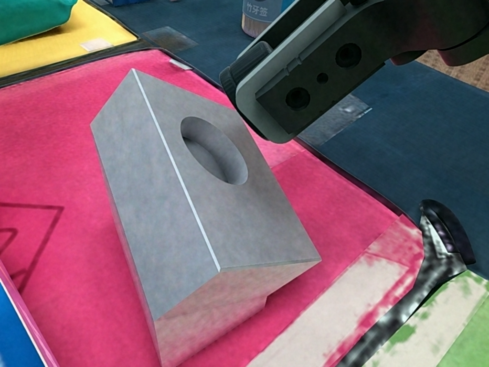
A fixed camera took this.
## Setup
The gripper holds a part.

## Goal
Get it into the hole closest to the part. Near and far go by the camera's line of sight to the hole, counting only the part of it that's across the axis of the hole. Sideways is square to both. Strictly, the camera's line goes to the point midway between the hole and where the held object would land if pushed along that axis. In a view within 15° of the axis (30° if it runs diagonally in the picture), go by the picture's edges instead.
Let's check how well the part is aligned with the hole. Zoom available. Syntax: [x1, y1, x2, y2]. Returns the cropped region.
[90, 20, 300, 230]
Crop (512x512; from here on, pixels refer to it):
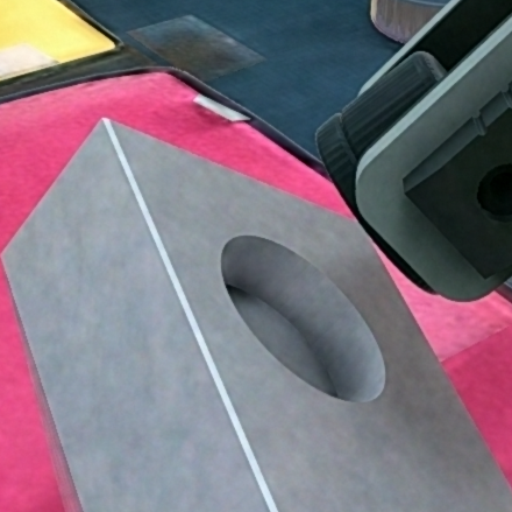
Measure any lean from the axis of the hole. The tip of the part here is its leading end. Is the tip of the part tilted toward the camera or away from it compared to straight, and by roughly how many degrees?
Toward the camera, 7°
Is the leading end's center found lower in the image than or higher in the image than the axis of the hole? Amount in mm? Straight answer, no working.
Higher, 3.2 mm
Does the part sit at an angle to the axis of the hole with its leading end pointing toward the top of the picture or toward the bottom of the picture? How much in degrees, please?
Up, 7°
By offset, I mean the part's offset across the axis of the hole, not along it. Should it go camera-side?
No.
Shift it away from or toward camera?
Away
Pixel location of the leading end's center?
(378, 214)
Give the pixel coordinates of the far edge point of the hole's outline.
(336, 285)
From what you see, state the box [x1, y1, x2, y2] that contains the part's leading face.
[312, 130, 439, 298]
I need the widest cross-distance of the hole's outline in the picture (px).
215 px
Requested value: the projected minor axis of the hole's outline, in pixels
94 px
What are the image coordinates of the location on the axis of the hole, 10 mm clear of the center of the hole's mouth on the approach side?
(350, 273)
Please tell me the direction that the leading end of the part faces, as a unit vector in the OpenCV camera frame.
[-0.78, 0.54, 0.31]
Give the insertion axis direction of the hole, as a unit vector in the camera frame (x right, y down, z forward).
[-0.67, 0.59, 0.44]
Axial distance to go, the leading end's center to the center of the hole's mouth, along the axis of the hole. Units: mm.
20.2 mm
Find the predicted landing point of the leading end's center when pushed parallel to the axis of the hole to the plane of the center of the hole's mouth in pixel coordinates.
(287, 306)
